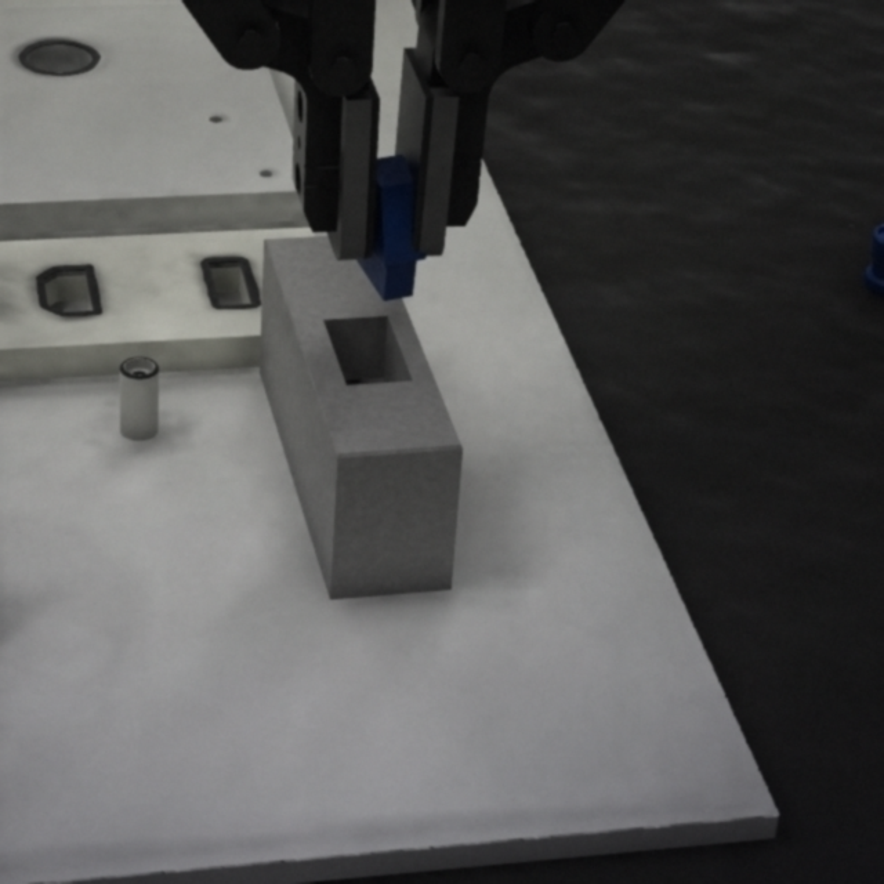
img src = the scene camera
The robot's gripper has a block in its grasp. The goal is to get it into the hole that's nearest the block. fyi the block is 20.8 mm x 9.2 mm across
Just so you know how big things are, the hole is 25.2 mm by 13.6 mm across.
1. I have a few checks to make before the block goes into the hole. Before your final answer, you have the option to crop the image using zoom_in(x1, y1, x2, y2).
zoom_in(210, 140, 530, 460)
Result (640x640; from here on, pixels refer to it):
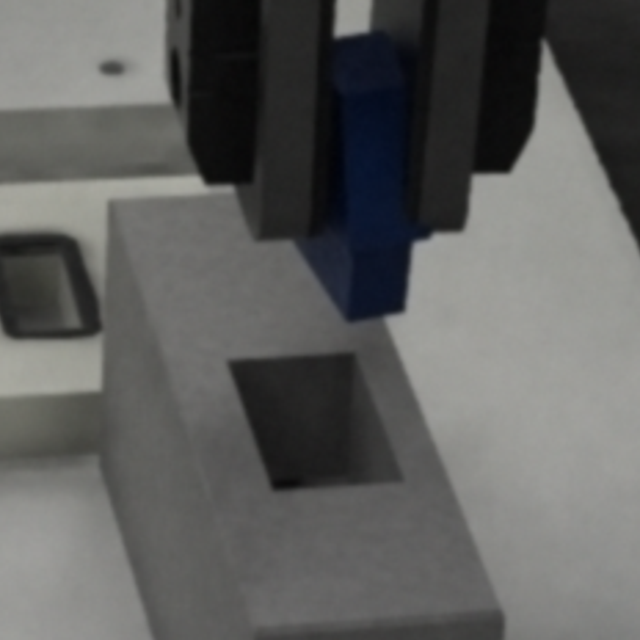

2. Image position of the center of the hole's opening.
[314, 420]

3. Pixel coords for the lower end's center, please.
[342, 266]

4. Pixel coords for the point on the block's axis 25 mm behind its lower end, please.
[362, 66]

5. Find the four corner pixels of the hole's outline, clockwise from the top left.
[226, 360], [354, 352], [405, 482], [272, 490]

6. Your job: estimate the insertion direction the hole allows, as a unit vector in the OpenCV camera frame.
[-0.06, 0.83, 0.55]

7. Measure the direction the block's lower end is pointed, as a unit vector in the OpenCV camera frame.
[-0.10, 0.76, 0.64]

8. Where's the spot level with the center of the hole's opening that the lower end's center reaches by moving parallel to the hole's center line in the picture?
[335, 369]

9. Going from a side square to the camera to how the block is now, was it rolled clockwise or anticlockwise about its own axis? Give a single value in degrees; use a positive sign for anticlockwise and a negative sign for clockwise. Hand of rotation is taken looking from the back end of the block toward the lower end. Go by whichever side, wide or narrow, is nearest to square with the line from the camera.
26

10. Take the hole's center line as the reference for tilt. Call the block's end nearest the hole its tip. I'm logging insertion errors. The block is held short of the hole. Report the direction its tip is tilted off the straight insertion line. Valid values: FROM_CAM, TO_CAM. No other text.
FROM_CAM

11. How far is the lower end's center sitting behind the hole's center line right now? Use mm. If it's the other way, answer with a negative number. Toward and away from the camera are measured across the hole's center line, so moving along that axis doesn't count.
10.1

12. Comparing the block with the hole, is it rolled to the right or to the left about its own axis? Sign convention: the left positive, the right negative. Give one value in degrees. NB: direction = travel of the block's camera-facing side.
-11

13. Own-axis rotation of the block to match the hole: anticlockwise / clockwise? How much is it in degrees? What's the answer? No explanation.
Clockwise, 11 degrees

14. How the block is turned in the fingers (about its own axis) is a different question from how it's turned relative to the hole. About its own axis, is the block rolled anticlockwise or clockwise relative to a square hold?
Anticlockwise

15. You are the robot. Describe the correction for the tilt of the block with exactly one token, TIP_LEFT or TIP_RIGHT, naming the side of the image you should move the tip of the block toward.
TIP_RIGHT

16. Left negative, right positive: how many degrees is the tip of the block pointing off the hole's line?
-2°
